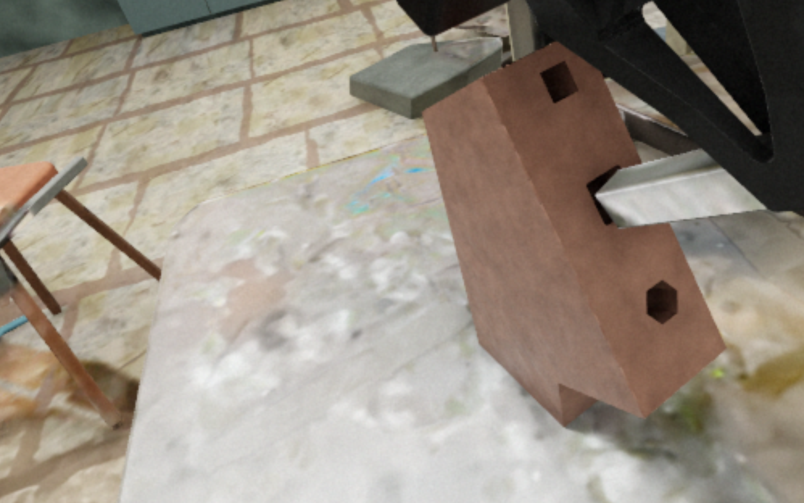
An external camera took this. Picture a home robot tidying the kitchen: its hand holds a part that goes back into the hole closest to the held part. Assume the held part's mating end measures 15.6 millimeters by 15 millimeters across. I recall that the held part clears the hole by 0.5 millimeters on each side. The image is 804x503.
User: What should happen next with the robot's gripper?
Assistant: Tilt the part's back end 3.4 deg toward the bottom of the picture and 3.5 deg toward the viewer, pivoting on its leading end. Twist it 10.9 deg clockwise, as seen from its back end. Shift the part 1.7 mm toward the top of the picture and 0.6 mm away from the viewer. Then guide it straight in.
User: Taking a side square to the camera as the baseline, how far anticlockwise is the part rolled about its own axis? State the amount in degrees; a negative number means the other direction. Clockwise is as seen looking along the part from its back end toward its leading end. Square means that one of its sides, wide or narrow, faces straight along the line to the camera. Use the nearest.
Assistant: +30.3
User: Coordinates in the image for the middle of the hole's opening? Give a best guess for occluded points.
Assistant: (612, 195)
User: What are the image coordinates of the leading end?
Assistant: (617, 199)
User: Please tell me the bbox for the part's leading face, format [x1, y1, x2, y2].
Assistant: [592, 169, 641, 230]
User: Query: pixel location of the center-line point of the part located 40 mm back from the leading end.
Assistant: (710, 182)
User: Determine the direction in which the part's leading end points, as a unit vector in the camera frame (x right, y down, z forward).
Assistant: [-0.43, 0.12, 0.90]
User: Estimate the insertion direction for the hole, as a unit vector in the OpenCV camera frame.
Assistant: [-0.38, 0.05, 0.92]
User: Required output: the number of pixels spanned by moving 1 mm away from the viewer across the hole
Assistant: 2.4
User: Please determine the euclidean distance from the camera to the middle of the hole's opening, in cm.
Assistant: 21.9 cm
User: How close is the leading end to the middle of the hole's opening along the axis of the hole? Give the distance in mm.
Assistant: 3.5 mm
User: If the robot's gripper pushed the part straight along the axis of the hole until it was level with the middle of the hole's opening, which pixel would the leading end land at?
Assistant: (611, 200)
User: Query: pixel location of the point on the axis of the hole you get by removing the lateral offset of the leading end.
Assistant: (618, 194)
